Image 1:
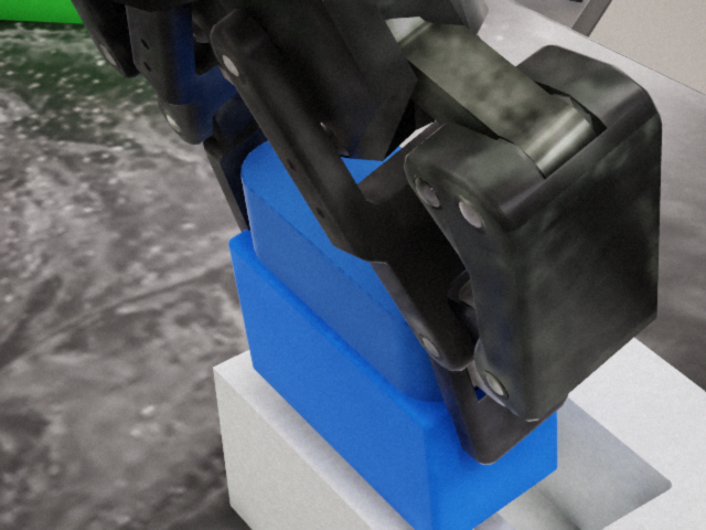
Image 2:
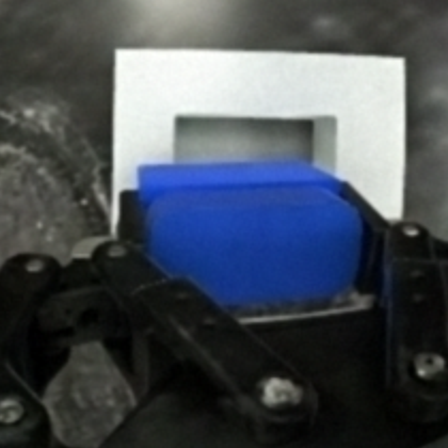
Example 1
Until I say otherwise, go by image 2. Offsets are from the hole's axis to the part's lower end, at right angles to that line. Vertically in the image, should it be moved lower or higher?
Higher
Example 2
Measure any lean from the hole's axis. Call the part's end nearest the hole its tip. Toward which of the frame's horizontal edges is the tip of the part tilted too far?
Toward the top edge
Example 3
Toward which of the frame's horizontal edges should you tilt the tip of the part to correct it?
Toward the bottom edge
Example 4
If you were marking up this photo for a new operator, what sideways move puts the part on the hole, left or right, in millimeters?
Right, 13.8 mm
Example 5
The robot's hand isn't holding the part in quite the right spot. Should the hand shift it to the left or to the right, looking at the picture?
It should shift it to the right.
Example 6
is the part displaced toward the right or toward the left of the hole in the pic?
toward the left
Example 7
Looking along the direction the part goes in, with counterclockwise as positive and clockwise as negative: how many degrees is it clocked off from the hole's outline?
2.0°
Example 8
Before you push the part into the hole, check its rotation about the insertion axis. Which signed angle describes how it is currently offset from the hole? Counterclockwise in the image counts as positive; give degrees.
+2.0°
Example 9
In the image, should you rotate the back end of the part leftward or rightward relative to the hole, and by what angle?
Leftward, 5.0°
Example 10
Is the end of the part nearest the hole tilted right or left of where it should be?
left
